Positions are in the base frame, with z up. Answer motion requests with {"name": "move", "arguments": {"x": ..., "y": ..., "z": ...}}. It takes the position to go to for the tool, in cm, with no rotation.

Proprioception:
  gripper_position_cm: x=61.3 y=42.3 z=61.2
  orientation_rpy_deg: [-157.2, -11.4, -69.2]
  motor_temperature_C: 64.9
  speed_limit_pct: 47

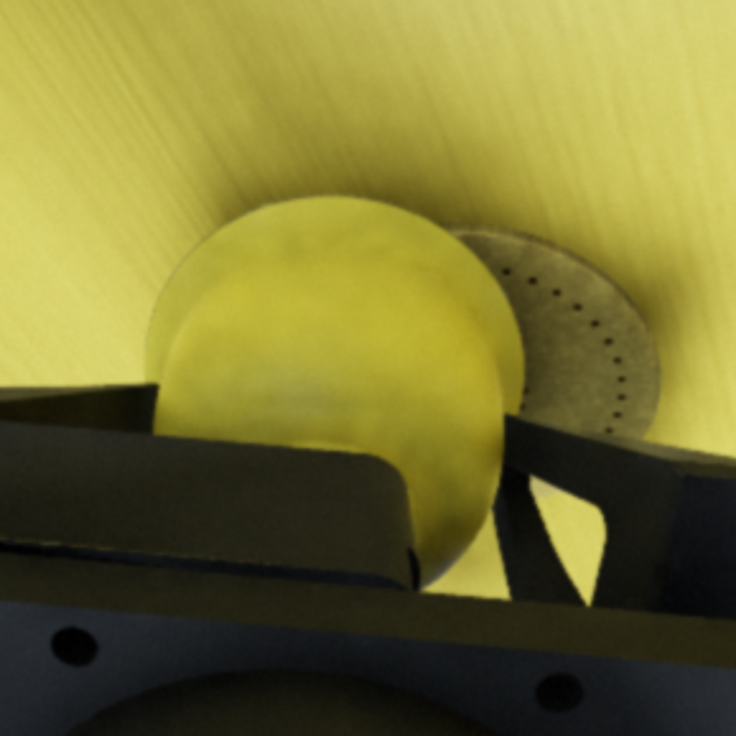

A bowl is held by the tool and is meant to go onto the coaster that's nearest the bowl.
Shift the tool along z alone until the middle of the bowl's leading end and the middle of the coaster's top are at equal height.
{"name": "move", "arguments": {"x": 61.3, "y": 42.3, "z": 59.4}}
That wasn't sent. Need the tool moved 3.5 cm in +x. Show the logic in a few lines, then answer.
Now at x=61.3 y=42.3 z=61.2
Move by x=3.5 y=0.0 z=0.0
x: 61.3 + 3.5 = 64.8
y: 42.3 + 0.0 = 42.3
z: 61.2 + 0.0 = 61.2
So: {"name": "move", "arguments": {"x": 64.8, "y": 42.3, "z": 61.2}}
